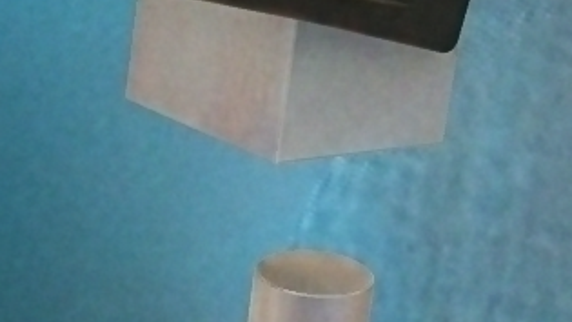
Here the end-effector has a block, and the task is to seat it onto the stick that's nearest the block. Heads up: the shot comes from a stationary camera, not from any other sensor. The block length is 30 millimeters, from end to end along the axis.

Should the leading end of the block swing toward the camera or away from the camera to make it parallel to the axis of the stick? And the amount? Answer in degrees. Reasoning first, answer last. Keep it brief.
If it were straight, the block would be seen about 74° from end-on
It's seen about 76° from end-on
Its top leans 76 - 74 = 2° away from the camera, so its leading end points toward the camera
=> 2 deg away

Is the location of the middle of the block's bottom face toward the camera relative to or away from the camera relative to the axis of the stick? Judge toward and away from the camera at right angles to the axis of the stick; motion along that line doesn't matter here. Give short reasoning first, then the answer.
Leading end at (287, 122), stick at (315, 271)
Gap along the axis ≈ 18.1 mm
Pushed straight on, it lands at (269, 258)
Its miss has a component of 7.7 px away from the camera
Scale that way ≈ 3.02 px/mm
Offset = 7.7 / 3.02 = 2.5 mm
=> away

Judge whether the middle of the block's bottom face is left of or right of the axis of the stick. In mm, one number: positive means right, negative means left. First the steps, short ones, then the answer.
Leading end at (287, 122), stick at (315, 271)
Gap along the axis ≈ 18.1 mm
Pushed straight on, it lands at (269, 258)
Its miss has a component of 47.5 px left
Scale that way ≈ 8.03 px/mm
Offset = 47.5 / 8.03 = 5.9 mm
=> -5.9

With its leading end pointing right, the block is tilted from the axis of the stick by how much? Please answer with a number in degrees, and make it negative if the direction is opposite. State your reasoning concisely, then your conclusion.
Leading end at (287, 122)
10 mm back along its center line: (298, 44)
If it were straight, that would be at (297, 44)
The difference has a component of 1.1 px right
At about 8.3 px/mm, that's 1.1 / 8.3 = 0.1 mm
Its top leans asin(0.1 / 10) = 1° that way, so its leading end points left
=> -1

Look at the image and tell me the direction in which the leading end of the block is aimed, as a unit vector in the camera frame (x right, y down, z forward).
[-0.18, 0.97, 0.16]
